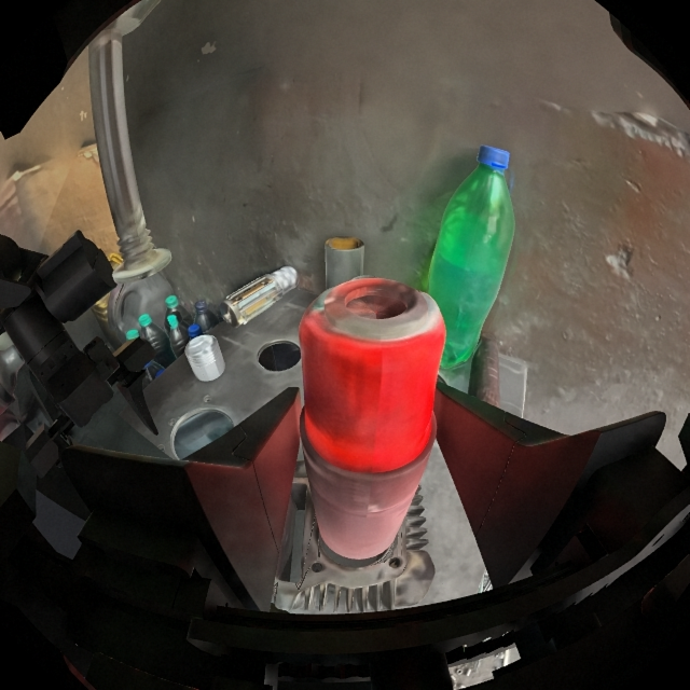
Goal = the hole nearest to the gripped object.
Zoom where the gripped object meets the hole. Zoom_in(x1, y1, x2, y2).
zoom_in(210, 260, 560, 610)
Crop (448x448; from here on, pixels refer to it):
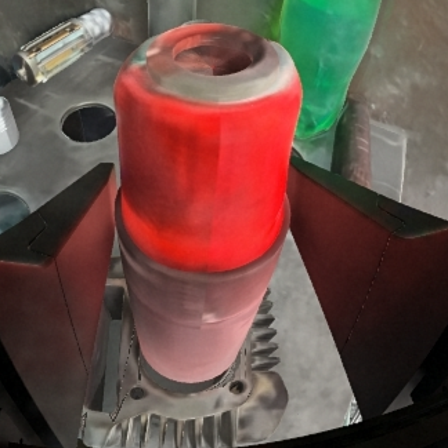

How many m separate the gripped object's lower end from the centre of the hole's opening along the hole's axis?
Hard to tell when looking along the axis: about 0.0220 to 0.0450 m. A look from the side would settle it.

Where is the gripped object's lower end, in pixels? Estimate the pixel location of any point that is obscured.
[190, 336]

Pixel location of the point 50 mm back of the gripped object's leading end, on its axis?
[195, 286]

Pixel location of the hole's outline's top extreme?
[185, 309]

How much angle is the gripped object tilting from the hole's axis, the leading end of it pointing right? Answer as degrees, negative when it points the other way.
+1

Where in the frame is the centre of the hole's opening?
[186, 350]

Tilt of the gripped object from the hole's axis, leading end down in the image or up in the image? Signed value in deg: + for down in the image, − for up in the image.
+7

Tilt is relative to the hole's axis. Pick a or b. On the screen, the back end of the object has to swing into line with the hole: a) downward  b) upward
a

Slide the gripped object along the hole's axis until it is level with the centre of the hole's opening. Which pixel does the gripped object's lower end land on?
[186, 350]

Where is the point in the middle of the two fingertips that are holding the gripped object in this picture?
[192, 177]

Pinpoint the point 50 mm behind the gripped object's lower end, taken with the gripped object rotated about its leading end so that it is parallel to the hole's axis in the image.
[199, 301]

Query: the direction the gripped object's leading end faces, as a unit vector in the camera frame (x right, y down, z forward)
[0.00, 0.81, 0.58]

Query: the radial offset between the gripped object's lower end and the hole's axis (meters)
0.0002 m
